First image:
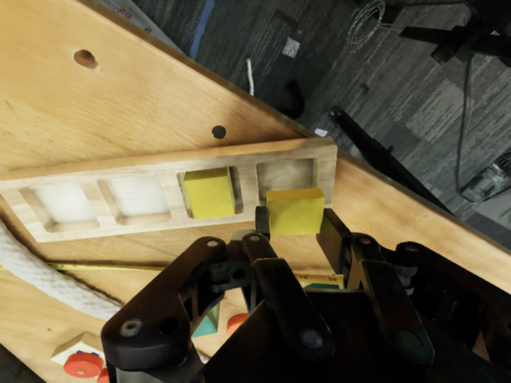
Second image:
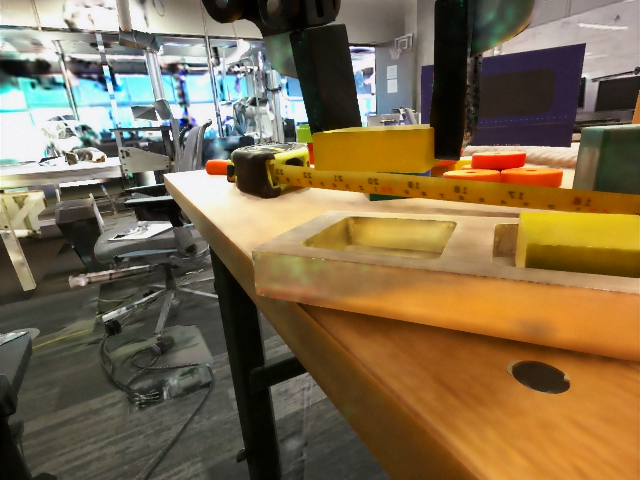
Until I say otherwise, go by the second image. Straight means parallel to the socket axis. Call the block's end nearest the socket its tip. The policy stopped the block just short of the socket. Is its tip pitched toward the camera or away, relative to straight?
Its tip is pitched away from the camera.
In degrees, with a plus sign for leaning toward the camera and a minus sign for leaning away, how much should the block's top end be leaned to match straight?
-3°
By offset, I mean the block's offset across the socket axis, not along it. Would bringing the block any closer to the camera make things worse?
No
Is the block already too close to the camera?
No
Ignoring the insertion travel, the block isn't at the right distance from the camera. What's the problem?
It's too far from the camera.
